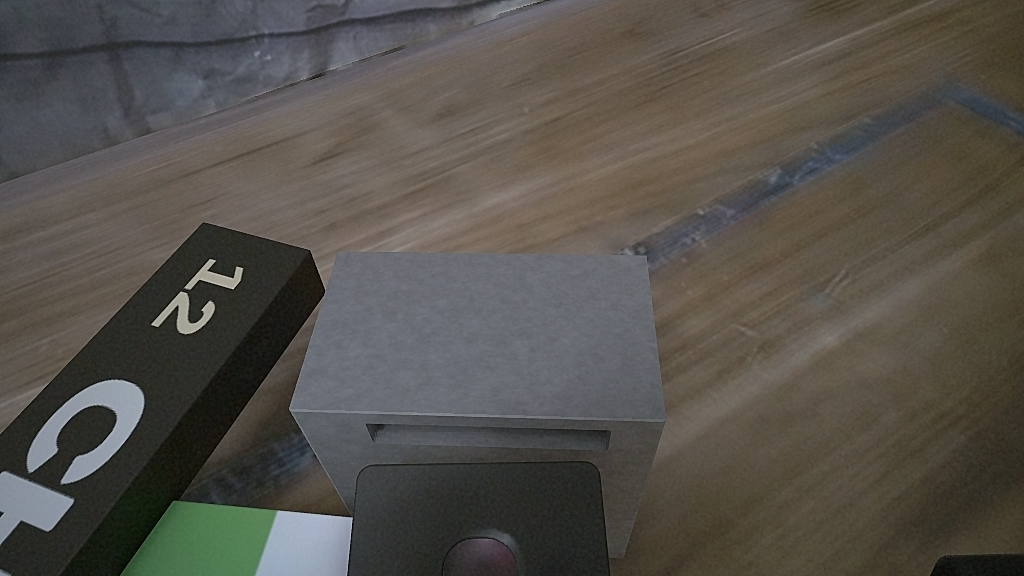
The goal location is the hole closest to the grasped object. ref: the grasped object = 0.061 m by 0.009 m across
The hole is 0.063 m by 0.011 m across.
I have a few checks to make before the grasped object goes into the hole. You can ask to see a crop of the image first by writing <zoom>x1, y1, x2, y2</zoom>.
<zoom>280, 116, 740, 576</zoom>
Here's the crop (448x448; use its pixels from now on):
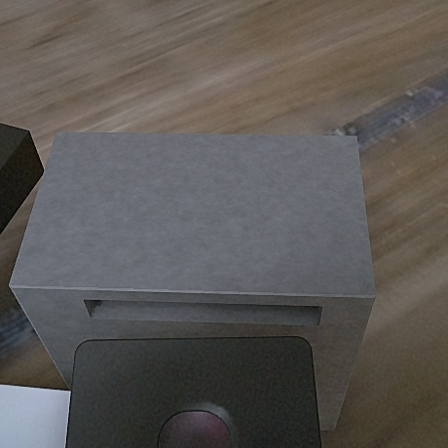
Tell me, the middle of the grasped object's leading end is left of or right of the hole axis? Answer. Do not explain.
left
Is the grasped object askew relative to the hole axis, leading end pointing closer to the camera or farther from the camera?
closer
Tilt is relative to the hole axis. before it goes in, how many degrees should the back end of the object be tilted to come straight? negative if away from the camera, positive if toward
+8.8°
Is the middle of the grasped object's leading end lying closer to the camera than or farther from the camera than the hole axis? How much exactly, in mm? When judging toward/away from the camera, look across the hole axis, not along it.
farther, 3.4 mm
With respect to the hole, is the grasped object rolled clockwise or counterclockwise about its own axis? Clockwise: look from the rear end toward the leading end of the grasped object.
clockwise
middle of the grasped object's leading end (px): (194, 341)
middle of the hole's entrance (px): (202, 312)
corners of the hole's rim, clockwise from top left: (82, 299), (322, 306), (319, 325), (90, 318)
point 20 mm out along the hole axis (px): (196, 386)
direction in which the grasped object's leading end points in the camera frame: [-0.03, -0.85, 0.52]
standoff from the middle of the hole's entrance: 6.9 mm
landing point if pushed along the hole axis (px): (196, 318)
